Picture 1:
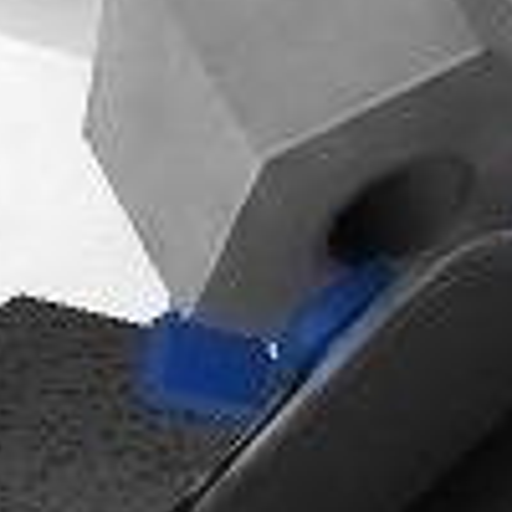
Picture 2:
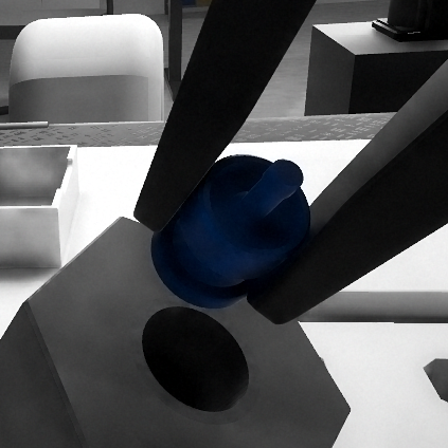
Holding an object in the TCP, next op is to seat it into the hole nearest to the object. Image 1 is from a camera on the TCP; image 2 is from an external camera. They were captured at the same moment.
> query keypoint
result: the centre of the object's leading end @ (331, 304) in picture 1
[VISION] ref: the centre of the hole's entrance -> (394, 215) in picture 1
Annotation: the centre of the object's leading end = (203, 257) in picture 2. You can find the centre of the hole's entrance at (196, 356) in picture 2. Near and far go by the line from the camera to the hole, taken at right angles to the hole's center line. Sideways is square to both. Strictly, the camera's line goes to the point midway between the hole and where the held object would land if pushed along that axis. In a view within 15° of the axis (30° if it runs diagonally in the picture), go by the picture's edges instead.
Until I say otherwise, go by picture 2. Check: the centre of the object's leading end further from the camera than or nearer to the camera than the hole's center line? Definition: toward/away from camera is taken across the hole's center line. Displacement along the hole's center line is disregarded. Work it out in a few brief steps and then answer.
Picture 2: leading end at (203, 257), hole at (196, 356)
Picture 1: leading end at (331, 304), hole at (394, 215)
Let g be the gap along the axis, d the offset away from picture 2's camera, and s the offset to the right in picture 2
s ≈ -8.1 mm
In picture 2 it looks 9.9 mm out along the axis: 0.7 g + 0.72 d + 0.04 s = 9.9
In picture 1 it looks 4.0 mm out along the axis: 0.88 g - 0.46 d - 0.13 s = 4.0
Solving: g = 7.1 mm, d = 7.3 mm
=> Further
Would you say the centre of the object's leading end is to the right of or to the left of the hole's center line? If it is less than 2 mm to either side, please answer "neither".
Left
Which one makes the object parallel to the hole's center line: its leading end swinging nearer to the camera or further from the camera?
Nearer
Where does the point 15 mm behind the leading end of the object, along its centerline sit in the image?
(256, 204)
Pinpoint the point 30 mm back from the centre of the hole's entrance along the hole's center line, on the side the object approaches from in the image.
(348, 211)
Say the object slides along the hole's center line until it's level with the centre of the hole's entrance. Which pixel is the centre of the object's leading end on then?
(176, 287)
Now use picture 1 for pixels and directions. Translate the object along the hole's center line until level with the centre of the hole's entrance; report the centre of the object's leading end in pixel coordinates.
(298, 249)
